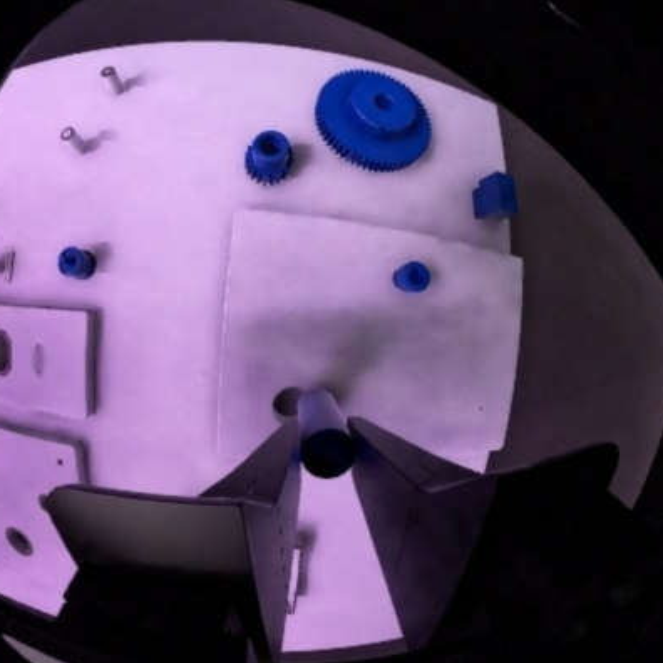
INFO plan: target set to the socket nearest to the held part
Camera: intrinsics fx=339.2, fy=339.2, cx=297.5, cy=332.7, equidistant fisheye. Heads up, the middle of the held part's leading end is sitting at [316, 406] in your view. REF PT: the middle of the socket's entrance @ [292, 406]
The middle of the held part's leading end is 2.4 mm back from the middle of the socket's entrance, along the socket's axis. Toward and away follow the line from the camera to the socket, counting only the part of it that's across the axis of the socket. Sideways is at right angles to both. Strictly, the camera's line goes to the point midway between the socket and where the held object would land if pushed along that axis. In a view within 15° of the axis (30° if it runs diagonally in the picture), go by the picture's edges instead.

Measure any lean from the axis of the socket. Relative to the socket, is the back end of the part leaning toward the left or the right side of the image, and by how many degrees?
Toward the left side, 6 degrees
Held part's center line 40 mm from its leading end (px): [325, 442]
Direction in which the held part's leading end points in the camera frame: [-0.01, -0.06, 1.00]
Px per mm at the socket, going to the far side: 2.3
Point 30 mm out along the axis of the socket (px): [302, 429]
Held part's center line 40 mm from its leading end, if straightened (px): [340, 439]
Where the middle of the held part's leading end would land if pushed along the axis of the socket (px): [315, 405]
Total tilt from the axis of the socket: 7 degrees
